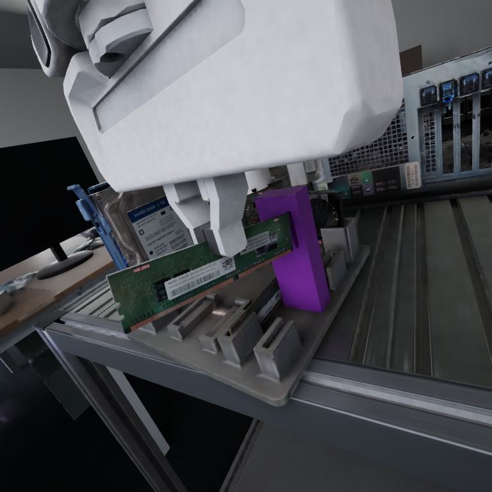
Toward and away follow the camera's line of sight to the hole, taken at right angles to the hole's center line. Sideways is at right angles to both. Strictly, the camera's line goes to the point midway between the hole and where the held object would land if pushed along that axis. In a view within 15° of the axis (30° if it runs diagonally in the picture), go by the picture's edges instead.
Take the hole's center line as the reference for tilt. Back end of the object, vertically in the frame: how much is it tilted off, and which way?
13°, up

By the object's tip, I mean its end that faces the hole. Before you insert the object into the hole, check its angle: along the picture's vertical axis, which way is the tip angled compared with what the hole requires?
Down

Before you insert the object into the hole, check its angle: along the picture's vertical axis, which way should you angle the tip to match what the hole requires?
Up
